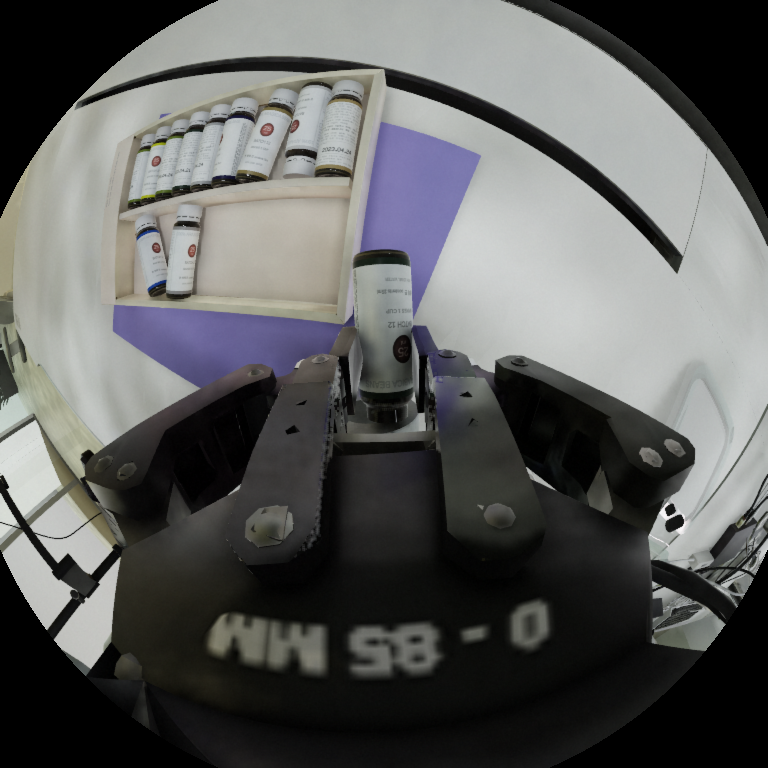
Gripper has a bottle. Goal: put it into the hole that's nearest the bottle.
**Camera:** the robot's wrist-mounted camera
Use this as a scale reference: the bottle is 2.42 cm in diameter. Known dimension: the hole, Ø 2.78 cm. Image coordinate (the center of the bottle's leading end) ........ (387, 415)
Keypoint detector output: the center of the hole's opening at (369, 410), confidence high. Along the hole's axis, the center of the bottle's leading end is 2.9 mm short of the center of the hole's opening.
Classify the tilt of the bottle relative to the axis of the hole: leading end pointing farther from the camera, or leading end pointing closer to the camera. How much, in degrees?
Closer, 6°
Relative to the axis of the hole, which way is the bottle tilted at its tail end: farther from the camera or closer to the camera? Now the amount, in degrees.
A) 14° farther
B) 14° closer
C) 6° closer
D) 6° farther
D
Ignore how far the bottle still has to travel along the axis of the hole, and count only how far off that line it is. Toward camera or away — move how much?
12.8 mm away from the camera.
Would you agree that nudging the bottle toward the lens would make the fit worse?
Yes
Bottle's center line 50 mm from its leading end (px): (382, 301)
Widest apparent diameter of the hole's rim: 56 px
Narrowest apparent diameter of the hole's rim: 24 px
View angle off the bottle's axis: 69°
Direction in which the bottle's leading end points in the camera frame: [0.04, 0.97, 0.25]
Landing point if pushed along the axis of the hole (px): (387, 421)
